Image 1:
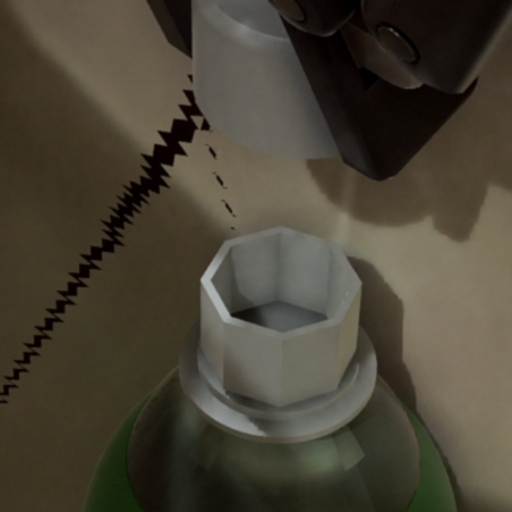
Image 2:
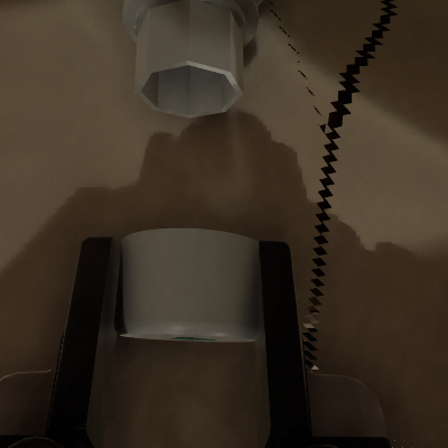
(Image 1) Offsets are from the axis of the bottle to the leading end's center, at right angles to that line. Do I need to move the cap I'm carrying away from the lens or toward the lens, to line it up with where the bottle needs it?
I need to move it toward the lens.
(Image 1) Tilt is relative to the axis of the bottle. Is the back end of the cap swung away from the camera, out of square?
No
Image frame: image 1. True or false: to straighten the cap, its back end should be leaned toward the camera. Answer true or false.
false
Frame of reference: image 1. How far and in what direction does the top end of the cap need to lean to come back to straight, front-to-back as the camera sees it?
2° away from the camera
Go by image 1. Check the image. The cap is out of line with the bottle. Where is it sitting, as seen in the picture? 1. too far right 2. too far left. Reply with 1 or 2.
1
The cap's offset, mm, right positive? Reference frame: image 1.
1.3 mm
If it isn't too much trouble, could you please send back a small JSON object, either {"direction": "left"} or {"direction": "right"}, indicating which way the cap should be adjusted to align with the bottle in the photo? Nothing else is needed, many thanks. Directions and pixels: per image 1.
{"direction": "left"}
